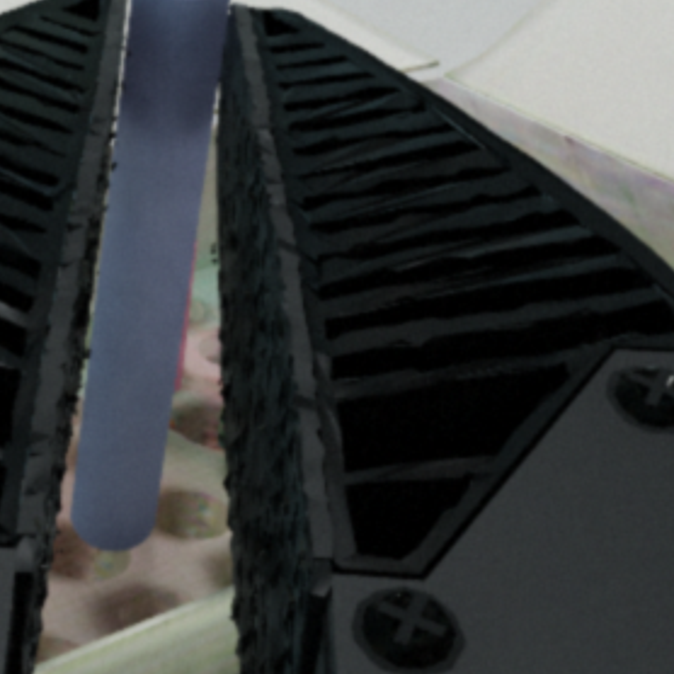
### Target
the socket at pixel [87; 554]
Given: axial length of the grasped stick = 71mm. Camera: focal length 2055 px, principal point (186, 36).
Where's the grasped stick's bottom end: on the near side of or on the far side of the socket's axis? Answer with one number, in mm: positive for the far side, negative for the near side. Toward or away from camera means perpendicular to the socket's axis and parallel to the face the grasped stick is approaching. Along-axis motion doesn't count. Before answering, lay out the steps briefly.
Bottom at (112, 516), socket at (87, 554)
Gap along the axis ≈ 2.2 mm
Pushed straight in, it lands at (110, 534)
Its miss has a component of 21.9 px to the far side
Scale that way ≈ 5.7 px/mm
Offset = 21.9 / 5.7 = 3.8 mm
So: 3.8
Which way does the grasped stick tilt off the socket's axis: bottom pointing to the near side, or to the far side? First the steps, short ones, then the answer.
If it were straight, the grasped stick would be seen about 57° from end-on
It's seen about 37° from end-on
Its tail end leans 57 - 37 = 20° to the near side, so its bottom points to the far side
So: far side
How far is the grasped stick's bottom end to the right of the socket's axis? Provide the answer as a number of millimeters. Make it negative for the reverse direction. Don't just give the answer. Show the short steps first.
Bottom at (112, 516), socket at (87, 554)
Gap along the axis ≈ 2.2 mm
Pushed straight in, it lands at (110, 534)
Its miss has a component of 21.2 px right
Scale that way ≈ 9.99 px/mm
Offset = 21.2 / 9.99 = 2.1 mm
So: 2.1
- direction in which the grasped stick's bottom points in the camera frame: [-0.10, 0.77, 0.63]
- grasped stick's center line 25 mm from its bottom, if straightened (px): (136, 294)
